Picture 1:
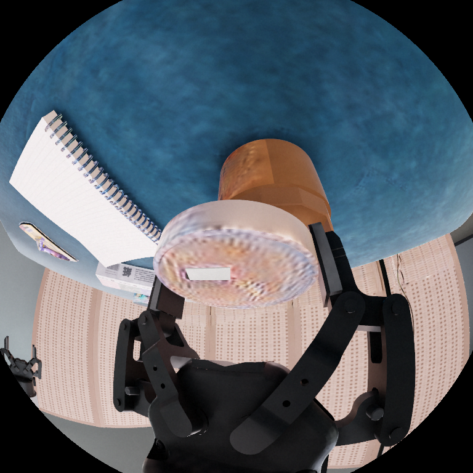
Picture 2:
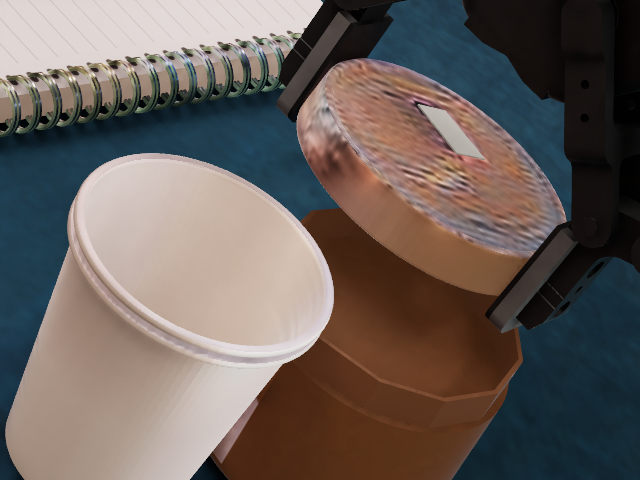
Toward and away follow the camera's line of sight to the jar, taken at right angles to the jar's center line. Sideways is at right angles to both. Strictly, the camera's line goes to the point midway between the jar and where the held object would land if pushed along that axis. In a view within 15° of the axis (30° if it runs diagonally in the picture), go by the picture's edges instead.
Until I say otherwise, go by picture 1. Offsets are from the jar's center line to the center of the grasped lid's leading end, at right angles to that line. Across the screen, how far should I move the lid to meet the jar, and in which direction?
24 mm to the right
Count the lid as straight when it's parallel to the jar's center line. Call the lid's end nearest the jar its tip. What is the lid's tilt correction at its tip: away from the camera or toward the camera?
The tip needs 10° toward the camera.
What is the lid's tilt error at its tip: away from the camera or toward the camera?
The tip is off by 10° away from the camera.
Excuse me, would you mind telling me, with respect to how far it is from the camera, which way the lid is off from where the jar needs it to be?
Too near the camera
